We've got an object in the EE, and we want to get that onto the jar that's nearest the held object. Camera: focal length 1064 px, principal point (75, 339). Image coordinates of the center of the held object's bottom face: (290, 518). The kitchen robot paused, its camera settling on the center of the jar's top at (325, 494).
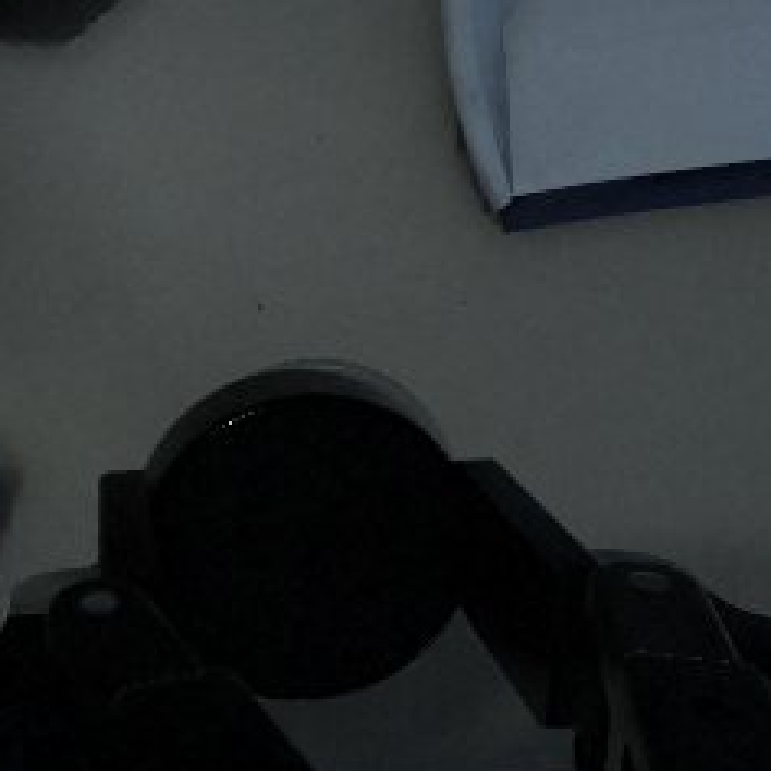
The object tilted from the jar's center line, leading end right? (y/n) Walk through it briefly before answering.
Leading end at (290, 518)
10 mm back along its center line: (303, 547)
If it were straight, that would be at (295, 525)
The difference has a component of 8.2 px right
At about 6.82 px/mm, that's 8.2 / 6.82 = 1.2 mm
Its rear end leans asin(1.2 / 10) = 7° that way, so its leading end points left
Answer: no
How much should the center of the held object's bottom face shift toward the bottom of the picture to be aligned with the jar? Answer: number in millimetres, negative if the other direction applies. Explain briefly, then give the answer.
Leading end at (290, 518), jar at (325, 494)
Gap along the axis ≈ 8.8 mm
Pushed straight on, it lands at (286, 513)
Its miss has a component of 19.1 px toward the bottom of the picture
Scale that way ≈ 6.06 px/mm
Offset = 19.1 / 6.06 = 3.2 mm
Answer: -3.2
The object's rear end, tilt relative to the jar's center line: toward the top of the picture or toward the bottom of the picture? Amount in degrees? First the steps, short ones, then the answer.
Leading end at (290, 518)
10 mm back along its center line: (303, 547)
If it were straight, that would be at (295, 525)
The difference has a component of 22.2 px toward the bottom of the picture
At about 6.76 px/mm, that's 22.2 / 6.76 = 3.3 mm
Its rear end leans asin(3.3 / 10) = 19° that way, so its leading end points toward the top of the picture
Answer: 19° down
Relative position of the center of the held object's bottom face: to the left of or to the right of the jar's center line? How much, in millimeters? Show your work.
Leading end at (290, 518), jar at (325, 494)
Gap along the axis ≈ 8.8 mm
Pushed straight on, it lands at (286, 513)
Its miss has a component of 38.7 px left
Scale that way ≈ 6.12 px/mm
Offset = 38.7 / 6.12 = 6.3 mm
Answer: 6.3 mm left
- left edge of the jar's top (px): (194, 493)
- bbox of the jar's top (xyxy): [194, 366, 458, 626]
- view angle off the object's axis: 27°
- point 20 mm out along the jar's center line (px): (339, 505)
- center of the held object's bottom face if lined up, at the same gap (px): (330, 499)
